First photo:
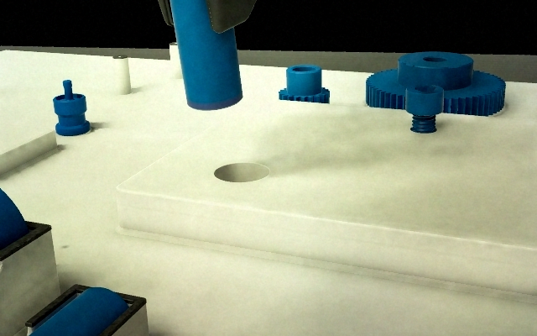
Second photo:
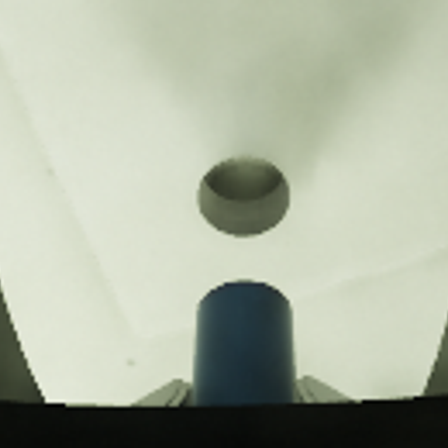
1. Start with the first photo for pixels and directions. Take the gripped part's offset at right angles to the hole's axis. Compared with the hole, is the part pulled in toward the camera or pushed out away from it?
Pulled in
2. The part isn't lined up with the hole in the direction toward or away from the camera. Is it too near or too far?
Too near
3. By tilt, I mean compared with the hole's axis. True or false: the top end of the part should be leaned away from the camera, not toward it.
True
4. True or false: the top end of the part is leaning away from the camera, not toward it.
False
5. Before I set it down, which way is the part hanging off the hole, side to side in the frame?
Left
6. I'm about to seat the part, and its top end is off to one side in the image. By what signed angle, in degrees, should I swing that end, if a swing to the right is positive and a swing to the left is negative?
5°
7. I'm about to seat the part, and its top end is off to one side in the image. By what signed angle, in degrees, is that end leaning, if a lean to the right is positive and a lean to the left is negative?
-5°
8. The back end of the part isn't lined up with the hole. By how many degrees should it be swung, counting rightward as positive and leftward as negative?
+5°
